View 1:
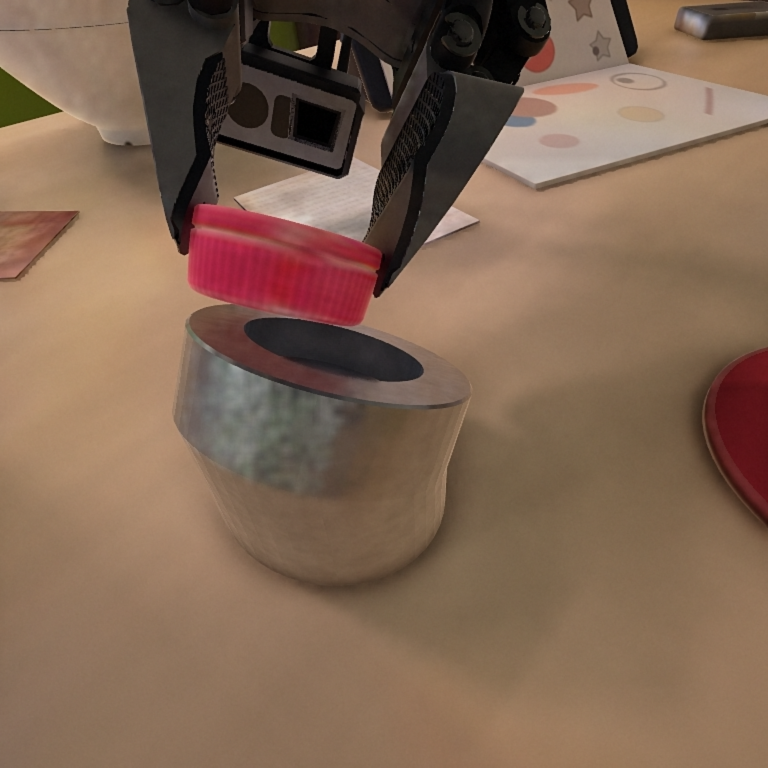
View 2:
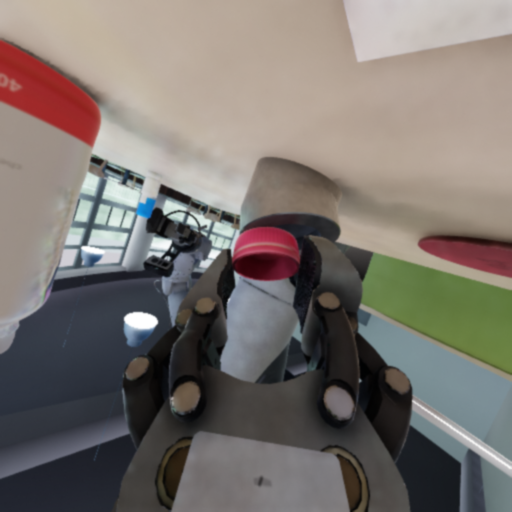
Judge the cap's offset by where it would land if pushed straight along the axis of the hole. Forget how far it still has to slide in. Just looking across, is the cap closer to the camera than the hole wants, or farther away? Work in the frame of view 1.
farther away
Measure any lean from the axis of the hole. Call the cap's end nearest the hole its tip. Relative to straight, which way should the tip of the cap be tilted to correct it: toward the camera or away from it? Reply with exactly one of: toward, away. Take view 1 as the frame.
away
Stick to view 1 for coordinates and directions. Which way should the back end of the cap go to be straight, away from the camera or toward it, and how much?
Toward the camera, 8.2 degrees.
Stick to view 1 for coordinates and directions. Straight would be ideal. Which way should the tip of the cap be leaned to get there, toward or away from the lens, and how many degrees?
Away from the lens, 8.2°
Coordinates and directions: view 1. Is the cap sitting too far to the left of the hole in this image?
Yes
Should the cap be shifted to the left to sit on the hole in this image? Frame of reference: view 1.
No
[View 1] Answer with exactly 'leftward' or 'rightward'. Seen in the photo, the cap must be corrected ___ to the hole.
rightward
